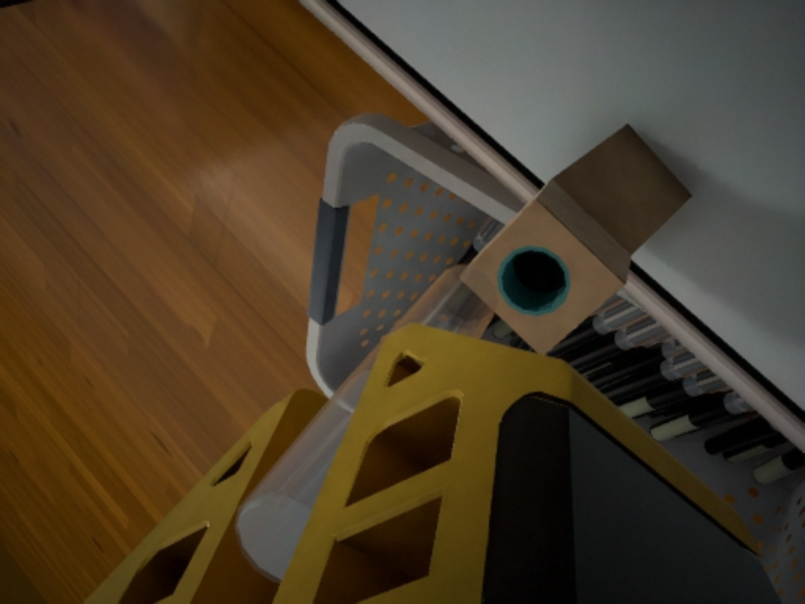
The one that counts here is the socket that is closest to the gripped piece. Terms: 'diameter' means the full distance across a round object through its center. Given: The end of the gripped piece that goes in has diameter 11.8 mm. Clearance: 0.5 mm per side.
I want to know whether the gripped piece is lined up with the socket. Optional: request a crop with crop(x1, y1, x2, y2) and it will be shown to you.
crop(450, 120, 710, 380)
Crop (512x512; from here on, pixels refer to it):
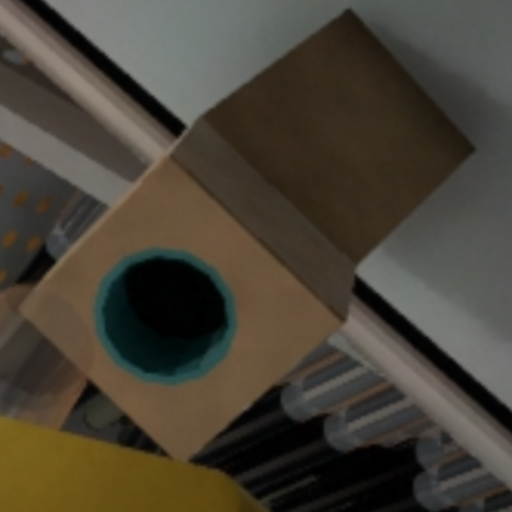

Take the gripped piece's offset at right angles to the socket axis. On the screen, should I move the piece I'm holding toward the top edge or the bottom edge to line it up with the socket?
bottom

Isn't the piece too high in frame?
Yes
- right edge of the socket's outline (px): [228, 323]
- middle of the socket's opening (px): [164, 317]
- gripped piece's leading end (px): [37, 338]
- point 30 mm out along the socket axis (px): [104, 427]
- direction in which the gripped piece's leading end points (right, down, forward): [0.32, -0.33, 0.89]
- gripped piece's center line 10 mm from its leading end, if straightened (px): [9, 376]
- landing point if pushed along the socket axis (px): [80, 282]
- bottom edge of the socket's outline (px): [160, 376]

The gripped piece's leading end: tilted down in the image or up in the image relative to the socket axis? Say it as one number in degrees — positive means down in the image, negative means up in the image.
-0.1

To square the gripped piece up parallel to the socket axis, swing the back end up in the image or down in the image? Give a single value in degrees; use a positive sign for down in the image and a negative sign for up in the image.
-0.1
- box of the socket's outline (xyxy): [102, 257, 227, 375]
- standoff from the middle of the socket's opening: 18.0 mm
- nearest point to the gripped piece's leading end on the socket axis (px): [131, 378]

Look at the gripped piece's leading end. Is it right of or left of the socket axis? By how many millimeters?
8.7 mm left
